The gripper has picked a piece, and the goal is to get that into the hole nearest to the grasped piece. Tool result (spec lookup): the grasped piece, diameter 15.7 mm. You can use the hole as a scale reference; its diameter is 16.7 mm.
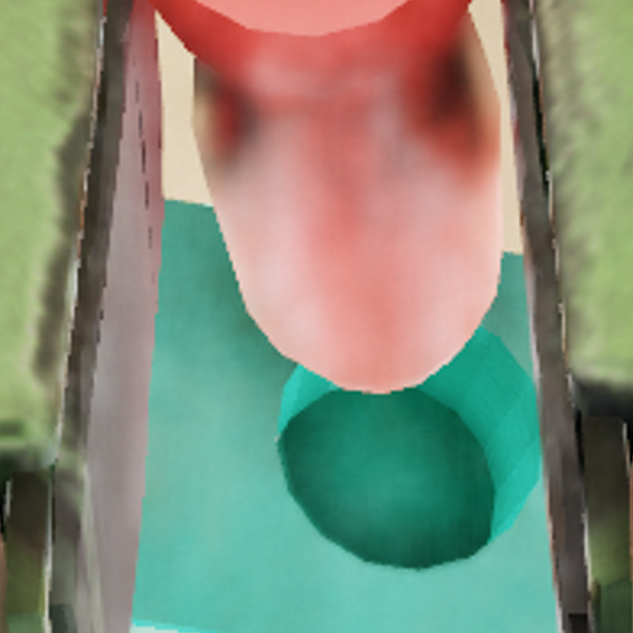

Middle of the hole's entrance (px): (410, 434)
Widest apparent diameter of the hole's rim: 270 px
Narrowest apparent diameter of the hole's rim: 260 px
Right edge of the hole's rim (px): (544, 437)
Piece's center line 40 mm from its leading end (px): (337, 71)
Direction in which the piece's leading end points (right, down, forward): [0.03, 0.37, 0.93]
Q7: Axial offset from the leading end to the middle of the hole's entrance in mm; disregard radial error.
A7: Can't tell exactly from nearly end-on: probably 0 to 12 mm. A side view would help.
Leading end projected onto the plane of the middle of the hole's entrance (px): (374, 309)
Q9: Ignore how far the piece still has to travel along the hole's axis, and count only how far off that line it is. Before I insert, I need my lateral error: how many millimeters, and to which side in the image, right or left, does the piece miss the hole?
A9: 2 mm, left
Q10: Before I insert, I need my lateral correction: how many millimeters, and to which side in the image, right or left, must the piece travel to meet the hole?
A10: 2 mm, right
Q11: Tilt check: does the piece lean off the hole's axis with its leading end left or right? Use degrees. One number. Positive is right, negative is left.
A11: +8
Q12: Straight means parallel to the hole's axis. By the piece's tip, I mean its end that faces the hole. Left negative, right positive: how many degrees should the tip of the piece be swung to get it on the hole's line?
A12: -8°
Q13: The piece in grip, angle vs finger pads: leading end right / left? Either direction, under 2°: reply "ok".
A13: ok
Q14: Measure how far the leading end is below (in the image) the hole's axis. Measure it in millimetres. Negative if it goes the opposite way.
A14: -8
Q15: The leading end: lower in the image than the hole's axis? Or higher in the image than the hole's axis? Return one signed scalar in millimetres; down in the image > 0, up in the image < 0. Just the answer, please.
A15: -8
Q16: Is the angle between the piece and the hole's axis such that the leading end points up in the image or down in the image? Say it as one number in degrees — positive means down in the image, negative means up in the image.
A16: +3
